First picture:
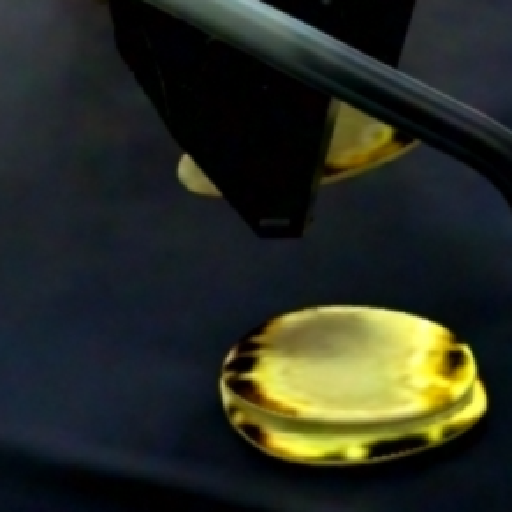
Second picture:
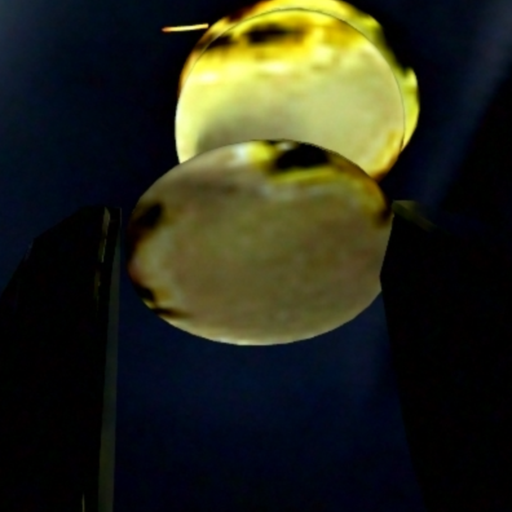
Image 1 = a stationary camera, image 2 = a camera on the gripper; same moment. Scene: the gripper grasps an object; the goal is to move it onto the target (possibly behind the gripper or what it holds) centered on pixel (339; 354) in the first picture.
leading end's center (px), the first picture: [304, 158]
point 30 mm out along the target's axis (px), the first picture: [337, 135]
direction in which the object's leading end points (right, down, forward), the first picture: [0.22, 0.91, 0.34]
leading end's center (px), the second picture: [261, 243]
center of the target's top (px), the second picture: [288, 133]
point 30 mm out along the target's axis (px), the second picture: [298, 223]
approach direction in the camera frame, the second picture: [0.09, -0.48, 0.87]
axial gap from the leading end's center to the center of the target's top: 25.0 mm
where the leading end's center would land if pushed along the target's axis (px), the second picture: [258, 166]
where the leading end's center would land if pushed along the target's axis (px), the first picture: [307, 338]
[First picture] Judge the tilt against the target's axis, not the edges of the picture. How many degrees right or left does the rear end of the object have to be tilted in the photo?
11° right.
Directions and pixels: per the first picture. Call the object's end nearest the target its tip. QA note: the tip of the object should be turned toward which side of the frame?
Left
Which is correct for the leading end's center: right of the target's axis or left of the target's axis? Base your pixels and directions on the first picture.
left
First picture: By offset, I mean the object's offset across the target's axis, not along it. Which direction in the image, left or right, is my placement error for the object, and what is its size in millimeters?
Left, 4.1 mm
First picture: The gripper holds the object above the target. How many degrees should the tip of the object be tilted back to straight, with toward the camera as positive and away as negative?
-3°
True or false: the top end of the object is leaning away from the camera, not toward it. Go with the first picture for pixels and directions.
True
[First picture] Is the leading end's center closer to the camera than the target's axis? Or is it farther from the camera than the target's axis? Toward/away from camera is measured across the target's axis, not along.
farther
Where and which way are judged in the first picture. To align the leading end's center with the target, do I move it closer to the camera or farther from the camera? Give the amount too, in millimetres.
5.5 mm closer
